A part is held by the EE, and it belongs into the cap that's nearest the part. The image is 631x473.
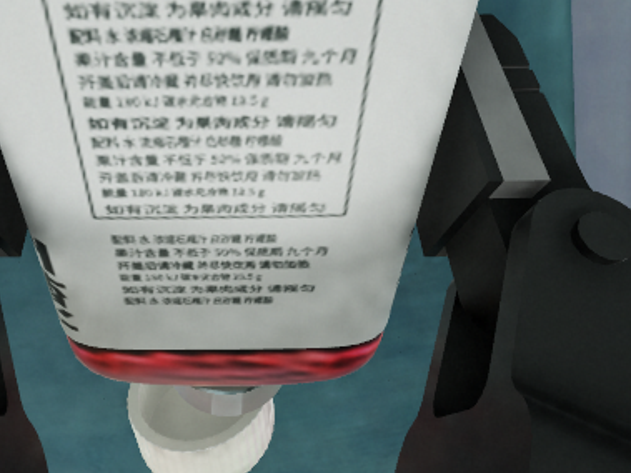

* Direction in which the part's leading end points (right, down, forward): [0.02, 0.82, 0.57]
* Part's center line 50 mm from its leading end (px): (224,218)
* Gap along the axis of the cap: 9.3 mm
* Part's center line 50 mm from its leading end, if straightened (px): (195,192)
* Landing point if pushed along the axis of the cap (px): (232,379)
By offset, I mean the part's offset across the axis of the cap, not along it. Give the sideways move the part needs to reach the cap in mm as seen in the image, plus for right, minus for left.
-9.5 mm
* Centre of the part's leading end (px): (227,354)
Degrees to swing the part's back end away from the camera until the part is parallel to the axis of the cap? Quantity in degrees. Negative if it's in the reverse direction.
14
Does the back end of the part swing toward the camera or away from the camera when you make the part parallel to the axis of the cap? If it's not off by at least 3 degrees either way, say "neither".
Away
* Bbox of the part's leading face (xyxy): [166, 303, 288, 416]
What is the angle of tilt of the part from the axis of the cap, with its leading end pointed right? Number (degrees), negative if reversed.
-5
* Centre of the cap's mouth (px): (198,383)
